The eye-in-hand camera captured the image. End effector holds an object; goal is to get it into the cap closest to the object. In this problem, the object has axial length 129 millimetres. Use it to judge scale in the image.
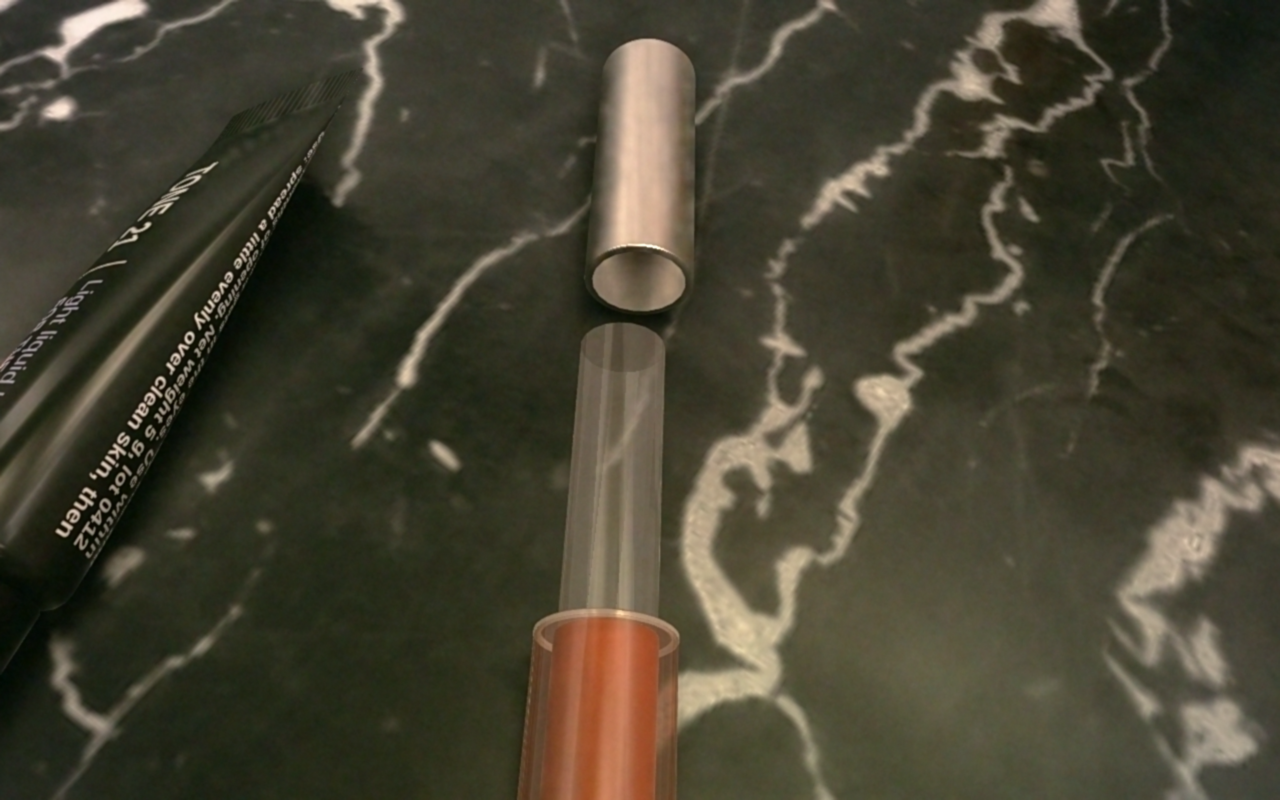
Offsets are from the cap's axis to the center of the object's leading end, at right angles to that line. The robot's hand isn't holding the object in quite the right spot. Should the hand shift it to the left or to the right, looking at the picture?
It should shift it to the right.

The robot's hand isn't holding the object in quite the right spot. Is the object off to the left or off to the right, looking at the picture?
It's off to the left.

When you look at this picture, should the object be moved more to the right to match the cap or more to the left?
right

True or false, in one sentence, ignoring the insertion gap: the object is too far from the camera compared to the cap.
True, it is too far from the camera.

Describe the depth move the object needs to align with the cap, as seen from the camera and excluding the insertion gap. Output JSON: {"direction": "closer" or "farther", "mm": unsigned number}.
{"direction": "closer", "mm": 1.9}
